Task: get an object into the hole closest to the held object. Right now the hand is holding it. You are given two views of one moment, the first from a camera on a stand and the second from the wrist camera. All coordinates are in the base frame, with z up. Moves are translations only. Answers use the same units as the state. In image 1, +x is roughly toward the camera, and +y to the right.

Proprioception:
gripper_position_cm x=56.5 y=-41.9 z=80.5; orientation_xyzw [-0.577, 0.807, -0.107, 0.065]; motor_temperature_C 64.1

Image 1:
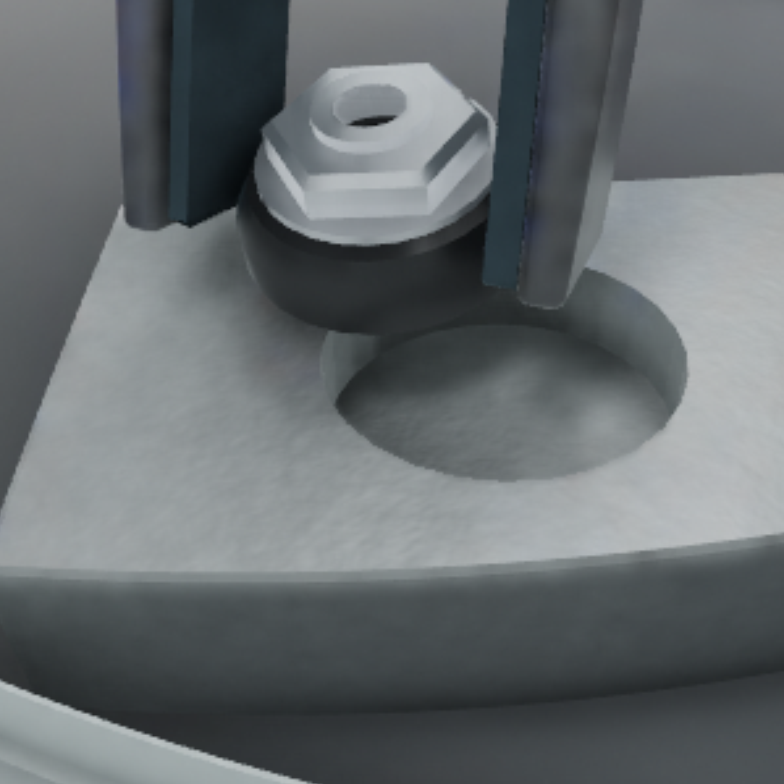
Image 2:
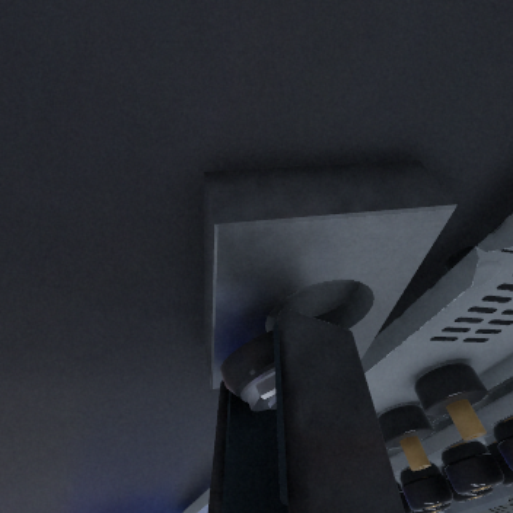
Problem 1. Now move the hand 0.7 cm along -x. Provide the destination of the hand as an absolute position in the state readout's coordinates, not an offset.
x=55.8 y=-41.9 z=80.5
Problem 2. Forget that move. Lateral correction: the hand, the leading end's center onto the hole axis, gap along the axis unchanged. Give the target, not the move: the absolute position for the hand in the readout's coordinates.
x=58.1 y=-40.8 z=80.5
